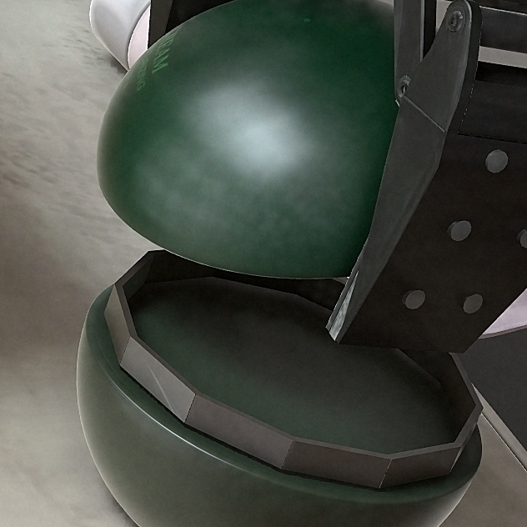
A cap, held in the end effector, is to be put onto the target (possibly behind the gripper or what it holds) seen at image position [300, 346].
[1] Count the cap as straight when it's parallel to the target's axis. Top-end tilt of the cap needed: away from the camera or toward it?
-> The top end needs tilting 12° away from the camera.
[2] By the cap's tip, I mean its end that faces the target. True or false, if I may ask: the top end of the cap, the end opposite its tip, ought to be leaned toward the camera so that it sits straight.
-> False
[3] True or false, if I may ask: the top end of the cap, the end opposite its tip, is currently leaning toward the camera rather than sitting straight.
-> True
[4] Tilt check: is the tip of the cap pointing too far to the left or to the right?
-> right
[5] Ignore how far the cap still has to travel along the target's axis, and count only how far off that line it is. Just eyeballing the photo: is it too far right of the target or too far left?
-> It's too far left.
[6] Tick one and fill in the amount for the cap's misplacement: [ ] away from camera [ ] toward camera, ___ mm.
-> Away from camera, 17.8 mm
